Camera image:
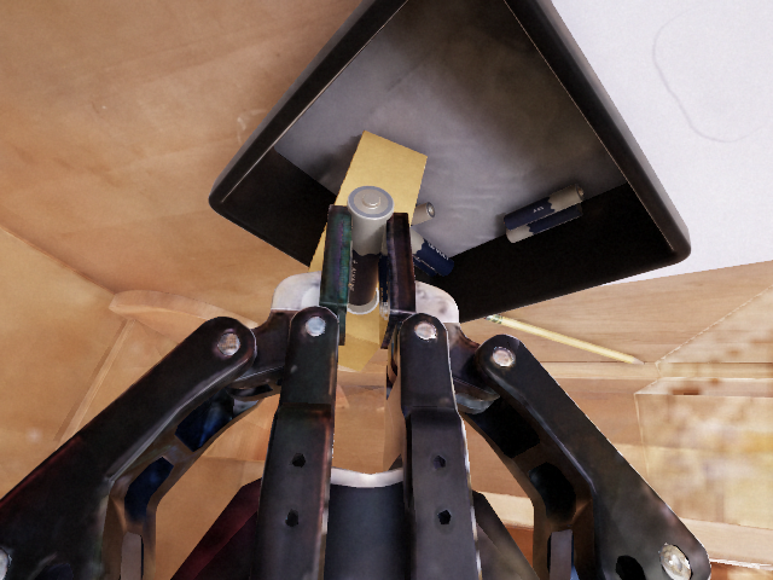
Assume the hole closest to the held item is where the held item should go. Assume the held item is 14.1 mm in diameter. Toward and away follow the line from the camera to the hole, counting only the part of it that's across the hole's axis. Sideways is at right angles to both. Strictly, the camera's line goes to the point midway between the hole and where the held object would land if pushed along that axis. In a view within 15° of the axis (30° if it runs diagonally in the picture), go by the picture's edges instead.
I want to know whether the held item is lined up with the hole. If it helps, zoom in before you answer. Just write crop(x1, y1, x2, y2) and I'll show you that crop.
crop(290, 210, 430, 350)
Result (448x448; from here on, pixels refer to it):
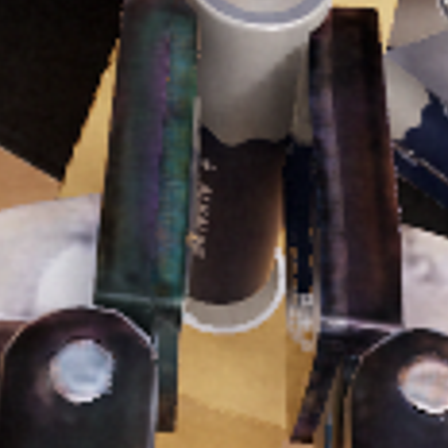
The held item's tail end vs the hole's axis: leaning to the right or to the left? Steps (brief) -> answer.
Leading end at (217, 258)
30 mm back along its center line: (240, 104)
If it were straight, that would be at (282, 127)
The difference has a component of 48.4 px to the left
At about 9.55 px/mm, that's 48.4 / 9.55 = 5.1 mm
Its tail end leans asin(5.1 / 30) = 10° that way, so its leading end points to the right
=> Left
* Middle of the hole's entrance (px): (217, 267)
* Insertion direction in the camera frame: [-0.29, 0.46, 0.84]
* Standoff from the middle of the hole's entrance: 2.4 mm
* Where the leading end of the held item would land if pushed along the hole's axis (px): (213, 267)
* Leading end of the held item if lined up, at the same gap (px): (221, 259)
